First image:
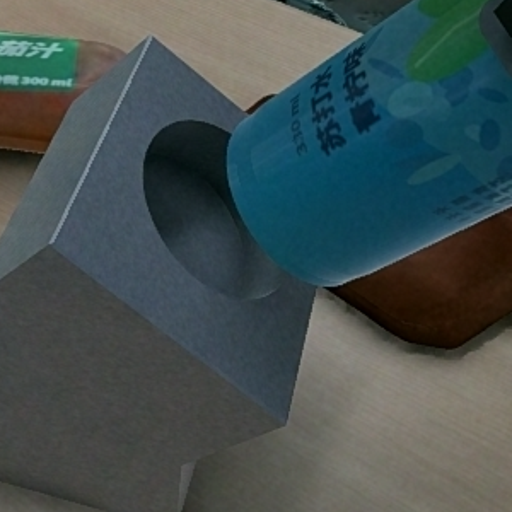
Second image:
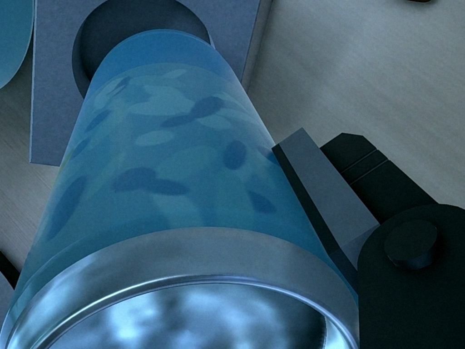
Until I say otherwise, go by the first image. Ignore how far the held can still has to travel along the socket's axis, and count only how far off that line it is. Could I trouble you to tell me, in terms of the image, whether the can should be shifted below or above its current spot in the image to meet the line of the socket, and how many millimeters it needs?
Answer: Above, 8.9 mm

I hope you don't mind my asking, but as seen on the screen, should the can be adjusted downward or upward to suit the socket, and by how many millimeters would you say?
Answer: Upward, 8.9 mm

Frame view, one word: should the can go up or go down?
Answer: up
